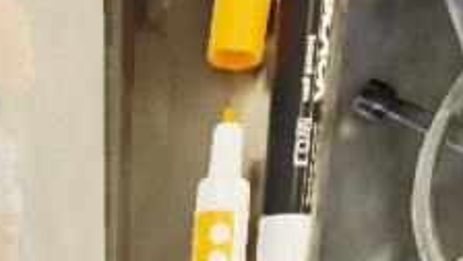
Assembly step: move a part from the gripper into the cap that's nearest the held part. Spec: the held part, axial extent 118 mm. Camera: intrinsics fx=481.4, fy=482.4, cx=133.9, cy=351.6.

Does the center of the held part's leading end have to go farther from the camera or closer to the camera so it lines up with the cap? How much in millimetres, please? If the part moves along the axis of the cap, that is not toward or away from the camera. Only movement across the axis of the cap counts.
Farther, 4.8 mm

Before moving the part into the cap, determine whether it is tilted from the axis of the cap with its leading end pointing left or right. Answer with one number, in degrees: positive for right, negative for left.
-3

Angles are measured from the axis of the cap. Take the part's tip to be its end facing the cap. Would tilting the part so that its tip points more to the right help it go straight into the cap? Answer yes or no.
yes

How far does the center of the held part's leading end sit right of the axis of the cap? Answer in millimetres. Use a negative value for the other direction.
+1.1

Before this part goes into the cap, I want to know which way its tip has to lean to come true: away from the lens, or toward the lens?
Toward the lens

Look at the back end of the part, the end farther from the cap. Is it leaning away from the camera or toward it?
Toward it

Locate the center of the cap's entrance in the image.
[234, 59]

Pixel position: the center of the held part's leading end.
[230, 109]

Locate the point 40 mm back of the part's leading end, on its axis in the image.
[220, 229]

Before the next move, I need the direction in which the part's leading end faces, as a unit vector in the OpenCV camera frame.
[0.09, -1.00, 0.02]

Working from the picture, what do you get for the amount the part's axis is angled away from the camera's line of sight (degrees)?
62°

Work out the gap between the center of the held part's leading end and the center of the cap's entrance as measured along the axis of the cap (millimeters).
16.6 mm

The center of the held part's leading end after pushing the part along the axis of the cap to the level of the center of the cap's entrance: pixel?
[238, 53]
